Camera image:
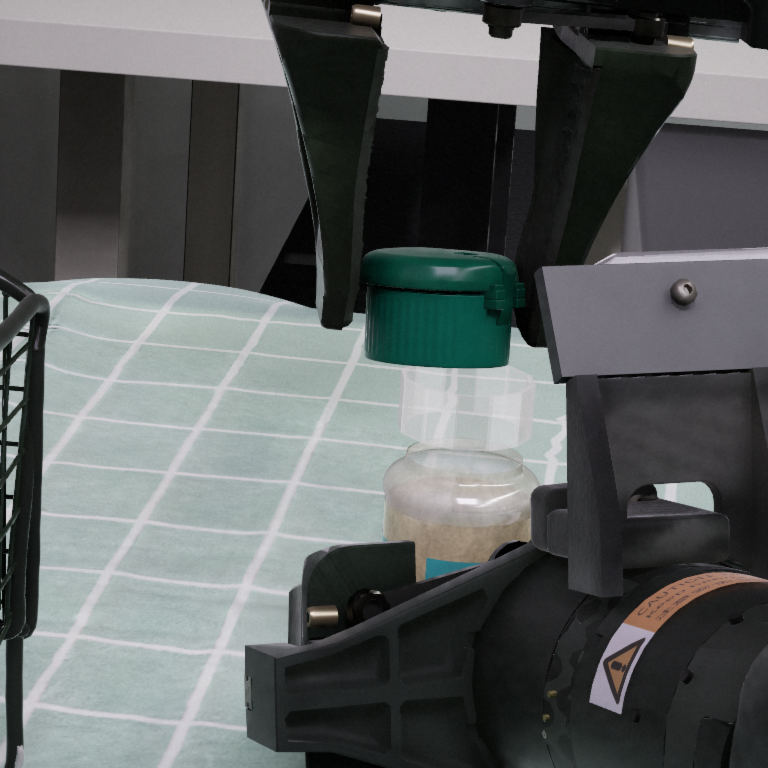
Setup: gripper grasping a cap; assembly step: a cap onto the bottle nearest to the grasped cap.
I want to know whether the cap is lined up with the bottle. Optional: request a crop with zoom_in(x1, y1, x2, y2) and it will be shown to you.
zoom_in(230, 180, 540, 490)
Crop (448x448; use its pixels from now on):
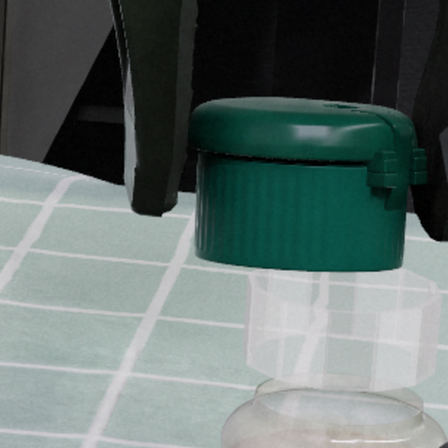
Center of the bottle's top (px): x=344, y=285
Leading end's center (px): x=298, y=261
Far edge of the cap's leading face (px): x=300, y=251
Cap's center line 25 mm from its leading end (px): x=305, y=104
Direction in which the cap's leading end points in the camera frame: [-0.05, 0.99, 0.11]
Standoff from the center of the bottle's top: 4.4 mm
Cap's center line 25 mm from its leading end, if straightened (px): x=309, y=108
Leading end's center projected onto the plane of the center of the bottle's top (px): x=296, y=288

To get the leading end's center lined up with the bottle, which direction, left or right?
Right

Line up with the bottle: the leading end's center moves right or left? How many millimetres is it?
Right, 7.6 mm

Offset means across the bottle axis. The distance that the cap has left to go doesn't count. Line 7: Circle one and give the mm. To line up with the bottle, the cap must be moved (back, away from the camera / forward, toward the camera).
Back, away from the camera, 3.7 mm

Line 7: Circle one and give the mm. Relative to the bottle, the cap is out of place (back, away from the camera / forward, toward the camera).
Forward, toward the camera, 3.7 mm

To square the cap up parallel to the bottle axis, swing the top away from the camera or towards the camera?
Towards

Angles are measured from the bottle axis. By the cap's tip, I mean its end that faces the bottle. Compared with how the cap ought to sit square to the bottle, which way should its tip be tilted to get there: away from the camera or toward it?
Away from the camera
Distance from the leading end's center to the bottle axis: 8.5 mm
